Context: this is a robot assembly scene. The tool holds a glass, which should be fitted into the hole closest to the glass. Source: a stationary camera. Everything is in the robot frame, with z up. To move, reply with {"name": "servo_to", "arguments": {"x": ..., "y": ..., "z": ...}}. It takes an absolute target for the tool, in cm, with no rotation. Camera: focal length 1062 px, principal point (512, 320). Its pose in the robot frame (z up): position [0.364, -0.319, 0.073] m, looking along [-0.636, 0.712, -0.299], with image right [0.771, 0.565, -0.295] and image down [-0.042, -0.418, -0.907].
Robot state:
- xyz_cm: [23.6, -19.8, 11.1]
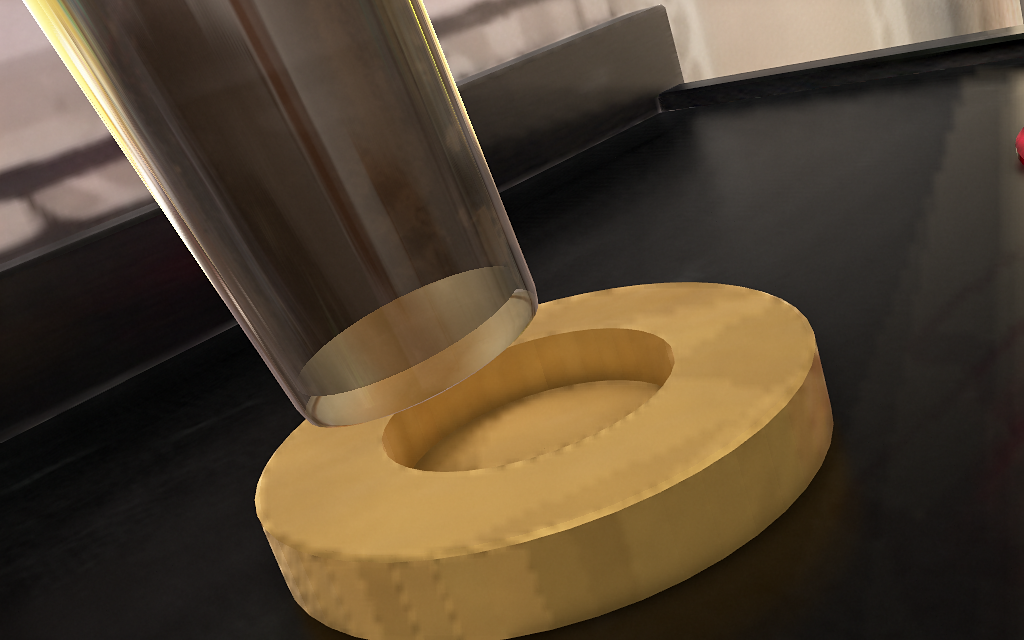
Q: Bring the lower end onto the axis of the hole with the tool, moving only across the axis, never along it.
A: {"name": "servo_to", "arguments": {"x": 26.4, "y": -20.3, "z": 11.1}}
